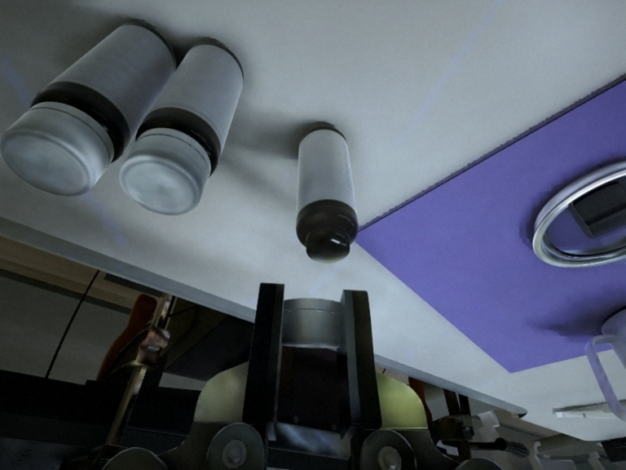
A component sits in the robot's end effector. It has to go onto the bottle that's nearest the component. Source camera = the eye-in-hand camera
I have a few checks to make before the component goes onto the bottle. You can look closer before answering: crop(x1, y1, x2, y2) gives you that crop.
crop(200, 200, 380, 380)
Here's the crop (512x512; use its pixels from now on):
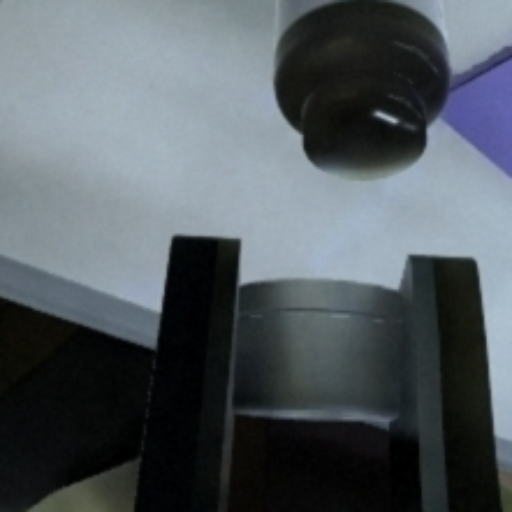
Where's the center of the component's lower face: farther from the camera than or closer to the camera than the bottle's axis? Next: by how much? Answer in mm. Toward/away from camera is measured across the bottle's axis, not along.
Farther, 4.8 mm
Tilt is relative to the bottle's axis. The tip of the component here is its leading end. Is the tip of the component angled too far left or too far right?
Too far right
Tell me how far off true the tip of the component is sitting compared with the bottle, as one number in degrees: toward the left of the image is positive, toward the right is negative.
-3.4°
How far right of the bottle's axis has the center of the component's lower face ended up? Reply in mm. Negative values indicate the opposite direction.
-5.9
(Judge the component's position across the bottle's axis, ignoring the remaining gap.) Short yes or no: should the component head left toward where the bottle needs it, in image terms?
No
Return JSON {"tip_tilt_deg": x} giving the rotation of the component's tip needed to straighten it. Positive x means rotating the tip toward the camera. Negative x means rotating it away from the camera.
{"tip_tilt_deg": -20.3}
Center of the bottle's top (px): x=364, y=142
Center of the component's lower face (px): x=320, y=295
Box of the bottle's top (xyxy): [302, 100, 427, 180]
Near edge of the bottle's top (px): x=364, y=99
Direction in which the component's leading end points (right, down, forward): [0.04, -0.93, 0.37]
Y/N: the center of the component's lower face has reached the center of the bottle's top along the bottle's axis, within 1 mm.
No
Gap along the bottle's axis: 19.4 mm
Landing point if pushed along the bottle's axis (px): x=320, y=166
